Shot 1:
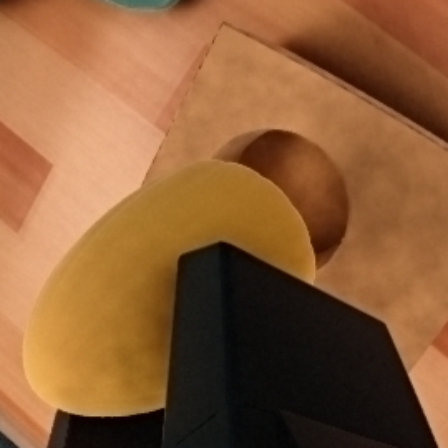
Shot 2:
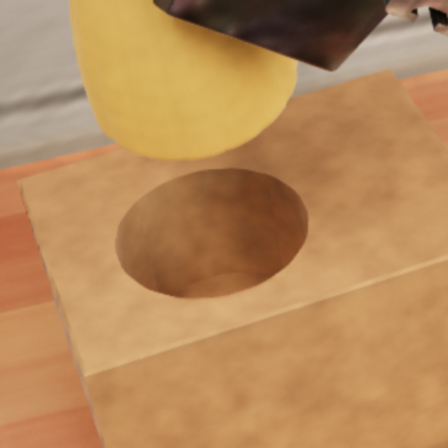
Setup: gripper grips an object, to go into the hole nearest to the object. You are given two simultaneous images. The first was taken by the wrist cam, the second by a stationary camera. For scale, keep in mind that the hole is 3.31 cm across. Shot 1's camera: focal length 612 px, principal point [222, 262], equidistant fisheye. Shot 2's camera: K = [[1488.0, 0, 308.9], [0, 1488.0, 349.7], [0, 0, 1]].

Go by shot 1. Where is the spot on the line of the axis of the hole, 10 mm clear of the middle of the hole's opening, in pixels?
[258, 215]
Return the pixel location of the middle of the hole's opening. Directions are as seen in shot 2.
[211, 230]
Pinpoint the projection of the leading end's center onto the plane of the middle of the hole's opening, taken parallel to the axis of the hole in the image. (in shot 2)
[224, 238]
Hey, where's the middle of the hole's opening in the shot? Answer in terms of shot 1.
[270, 207]
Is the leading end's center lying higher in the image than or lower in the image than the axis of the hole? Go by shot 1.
lower
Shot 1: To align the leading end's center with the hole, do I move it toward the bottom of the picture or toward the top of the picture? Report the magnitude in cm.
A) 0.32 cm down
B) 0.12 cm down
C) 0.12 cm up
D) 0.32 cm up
D
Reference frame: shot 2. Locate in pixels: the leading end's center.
[193, 80]
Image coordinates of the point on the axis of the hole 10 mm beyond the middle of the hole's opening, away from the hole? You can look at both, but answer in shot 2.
[202, 185]
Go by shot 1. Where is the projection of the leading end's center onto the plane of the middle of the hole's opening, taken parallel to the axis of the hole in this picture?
[269, 222]
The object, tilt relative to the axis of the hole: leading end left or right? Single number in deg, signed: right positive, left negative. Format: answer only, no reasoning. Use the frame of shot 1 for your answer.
10.3
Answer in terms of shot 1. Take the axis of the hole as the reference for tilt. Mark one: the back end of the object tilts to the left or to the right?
left
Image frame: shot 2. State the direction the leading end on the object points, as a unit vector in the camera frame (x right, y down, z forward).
[0.15, 0.53, 0.84]
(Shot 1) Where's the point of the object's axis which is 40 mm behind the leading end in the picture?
[55, 368]
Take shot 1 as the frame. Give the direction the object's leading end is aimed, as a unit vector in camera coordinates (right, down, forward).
[0.47, -0.32, 0.82]
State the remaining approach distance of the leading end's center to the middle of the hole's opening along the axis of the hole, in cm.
3.23 cm
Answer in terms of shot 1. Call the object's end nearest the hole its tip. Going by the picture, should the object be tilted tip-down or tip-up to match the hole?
tip-down
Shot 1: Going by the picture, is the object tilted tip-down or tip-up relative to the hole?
tip-up
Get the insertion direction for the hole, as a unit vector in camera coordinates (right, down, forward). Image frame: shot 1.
[0.31, -0.24, 0.92]
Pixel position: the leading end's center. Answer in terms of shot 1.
[222, 257]
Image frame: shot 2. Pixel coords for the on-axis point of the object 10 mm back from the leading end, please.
[179, 34]
